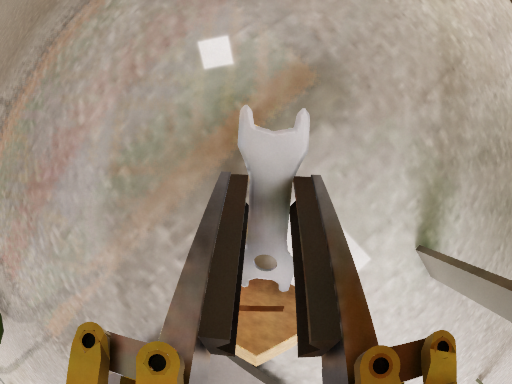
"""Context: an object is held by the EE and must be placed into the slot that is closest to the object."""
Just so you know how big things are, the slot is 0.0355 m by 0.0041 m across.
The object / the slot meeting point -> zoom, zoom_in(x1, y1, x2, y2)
zoom_in(90, 50, 400, 360)
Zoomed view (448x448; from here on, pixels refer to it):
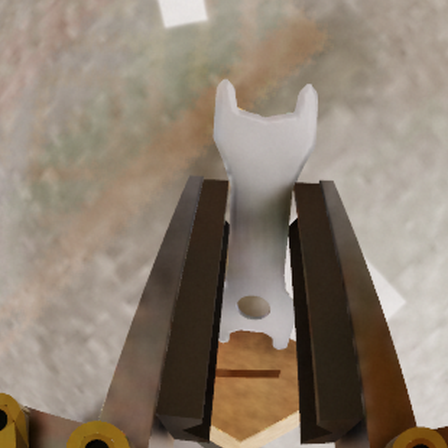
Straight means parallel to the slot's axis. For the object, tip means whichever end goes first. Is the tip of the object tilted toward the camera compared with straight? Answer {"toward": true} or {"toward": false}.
{"toward": true}
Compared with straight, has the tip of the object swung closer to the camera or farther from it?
closer
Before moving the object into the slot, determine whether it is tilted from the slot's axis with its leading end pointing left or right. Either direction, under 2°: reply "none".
none
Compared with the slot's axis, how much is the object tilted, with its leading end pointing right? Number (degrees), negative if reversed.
-1
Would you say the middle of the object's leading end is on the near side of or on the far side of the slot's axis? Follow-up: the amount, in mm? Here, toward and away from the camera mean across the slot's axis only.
10.4 mm to the far side
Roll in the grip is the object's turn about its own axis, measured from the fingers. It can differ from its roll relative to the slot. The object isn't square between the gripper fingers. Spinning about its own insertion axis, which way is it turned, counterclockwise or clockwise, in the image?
clockwise
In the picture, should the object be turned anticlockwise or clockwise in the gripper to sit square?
anticlockwise
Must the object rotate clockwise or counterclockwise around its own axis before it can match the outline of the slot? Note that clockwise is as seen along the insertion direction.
counterclockwise
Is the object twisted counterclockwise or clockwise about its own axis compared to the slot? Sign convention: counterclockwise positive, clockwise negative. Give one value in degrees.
-7
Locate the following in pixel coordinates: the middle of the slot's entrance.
[242, 373]
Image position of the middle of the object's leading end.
[250, 345]
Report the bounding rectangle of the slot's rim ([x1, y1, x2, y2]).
[201, 368, 281, 377]
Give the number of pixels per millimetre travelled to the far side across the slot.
2.0
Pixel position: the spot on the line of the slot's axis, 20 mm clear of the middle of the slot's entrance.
[242, 351]
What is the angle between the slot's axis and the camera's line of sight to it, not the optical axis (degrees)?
26
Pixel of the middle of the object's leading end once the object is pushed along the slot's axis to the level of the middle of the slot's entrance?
[250, 353]
